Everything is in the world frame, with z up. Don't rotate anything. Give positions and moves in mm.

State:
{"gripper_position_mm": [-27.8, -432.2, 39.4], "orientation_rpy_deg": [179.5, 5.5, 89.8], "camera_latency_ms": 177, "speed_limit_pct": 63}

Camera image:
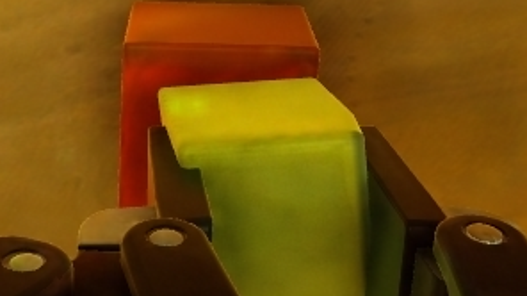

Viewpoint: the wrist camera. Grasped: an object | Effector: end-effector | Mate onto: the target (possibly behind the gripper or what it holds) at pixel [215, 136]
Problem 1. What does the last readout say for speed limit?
63%
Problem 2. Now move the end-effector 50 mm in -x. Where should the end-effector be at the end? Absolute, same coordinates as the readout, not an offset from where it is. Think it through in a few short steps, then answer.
Now at [-27.8, -432.2, 39.4]
Move by [-50.0, 0.0, 0.0]
x: -27.8 - 50.0 = -77.8
y: -432.2 + 0.0 = -432.2
z: 39.4 + 0.0 = 39.4
Answer: [-77.8, -432.2, 39.4]
